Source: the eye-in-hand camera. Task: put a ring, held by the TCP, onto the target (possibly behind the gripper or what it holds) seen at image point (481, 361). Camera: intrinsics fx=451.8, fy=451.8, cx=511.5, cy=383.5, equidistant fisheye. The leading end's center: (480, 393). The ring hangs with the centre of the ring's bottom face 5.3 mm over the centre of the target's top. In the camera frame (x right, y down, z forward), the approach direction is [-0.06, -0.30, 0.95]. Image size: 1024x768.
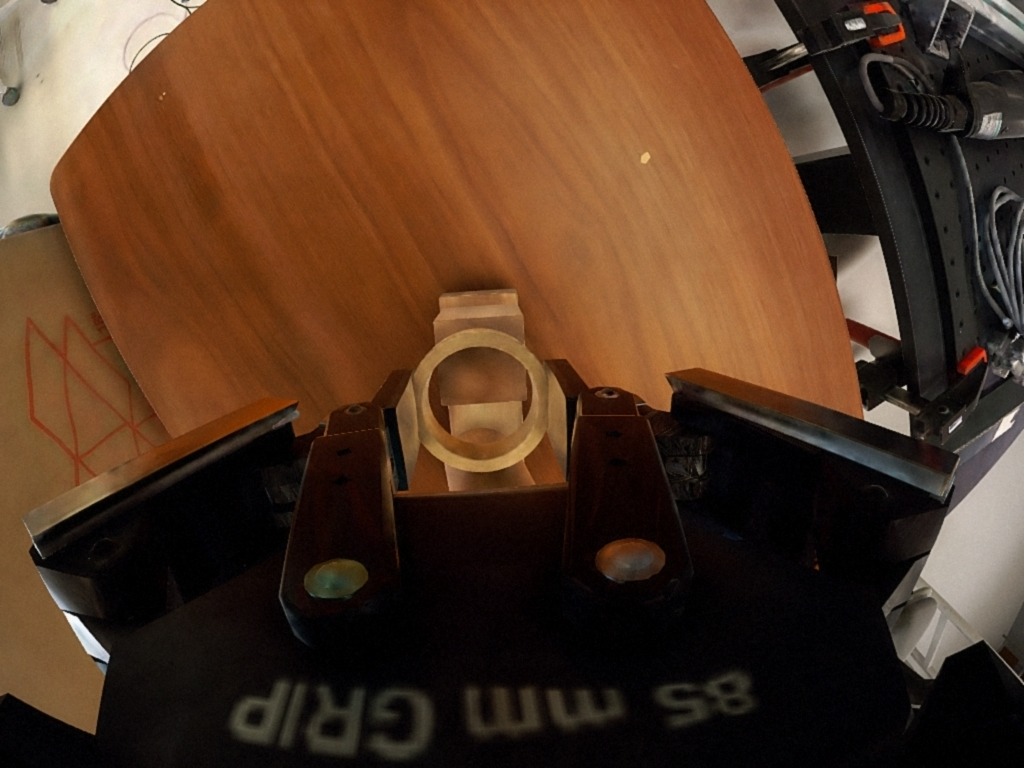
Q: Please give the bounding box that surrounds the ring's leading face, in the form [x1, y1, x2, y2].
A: [415, 328, 544, 454]
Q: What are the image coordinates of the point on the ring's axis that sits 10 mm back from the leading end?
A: (480, 400)
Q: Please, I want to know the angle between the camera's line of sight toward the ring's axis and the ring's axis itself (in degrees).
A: 12
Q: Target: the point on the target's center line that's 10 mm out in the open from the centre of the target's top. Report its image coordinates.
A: (480, 370)
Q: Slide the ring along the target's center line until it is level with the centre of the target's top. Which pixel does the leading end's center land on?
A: (480, 388)
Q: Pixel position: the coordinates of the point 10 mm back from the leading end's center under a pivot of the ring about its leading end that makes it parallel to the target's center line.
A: (480, 404)
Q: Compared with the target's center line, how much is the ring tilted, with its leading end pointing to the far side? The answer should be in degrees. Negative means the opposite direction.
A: 7
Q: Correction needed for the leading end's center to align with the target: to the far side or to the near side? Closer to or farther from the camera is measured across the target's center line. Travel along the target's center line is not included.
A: Near side
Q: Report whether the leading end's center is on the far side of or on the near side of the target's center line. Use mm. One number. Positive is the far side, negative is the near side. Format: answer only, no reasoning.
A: 9
